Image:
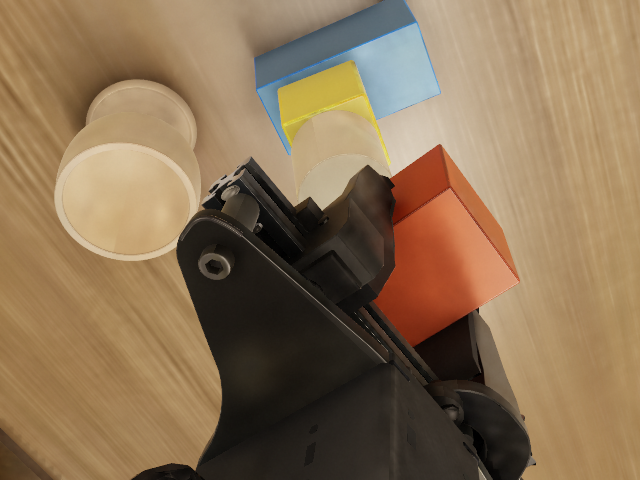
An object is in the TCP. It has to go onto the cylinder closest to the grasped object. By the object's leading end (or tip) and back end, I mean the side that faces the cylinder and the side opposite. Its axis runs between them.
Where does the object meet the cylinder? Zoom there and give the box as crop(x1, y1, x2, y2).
crop(210, 50, 570, 410)
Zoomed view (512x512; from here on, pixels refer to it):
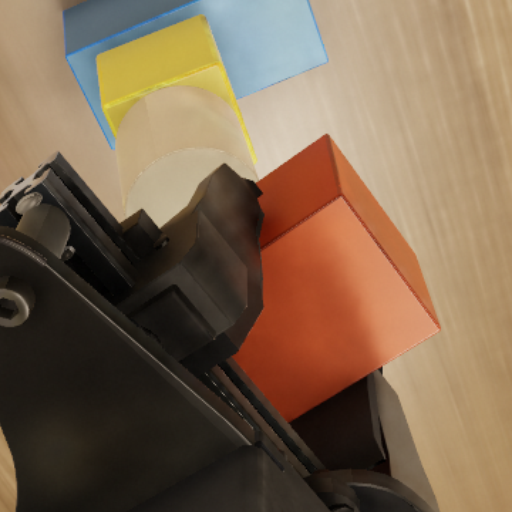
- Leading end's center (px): [238, 284]
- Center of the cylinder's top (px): [194, 210]
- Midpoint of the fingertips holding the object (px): [261, 298]
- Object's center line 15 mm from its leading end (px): [239, 321]
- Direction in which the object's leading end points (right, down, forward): [0.06, -0.42, 0.90]
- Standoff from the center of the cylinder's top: 29.7 mm
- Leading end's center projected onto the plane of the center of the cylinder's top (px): [216, 203]
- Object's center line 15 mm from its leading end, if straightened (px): [251, 333]

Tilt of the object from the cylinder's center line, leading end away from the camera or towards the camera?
Away

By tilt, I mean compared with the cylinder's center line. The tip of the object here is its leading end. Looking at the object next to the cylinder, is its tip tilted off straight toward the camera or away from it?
Its tip is tilted off away from the camera.

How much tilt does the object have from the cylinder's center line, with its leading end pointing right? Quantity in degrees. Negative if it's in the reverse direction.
+6

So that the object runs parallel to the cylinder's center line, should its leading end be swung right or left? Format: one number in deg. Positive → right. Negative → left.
-6
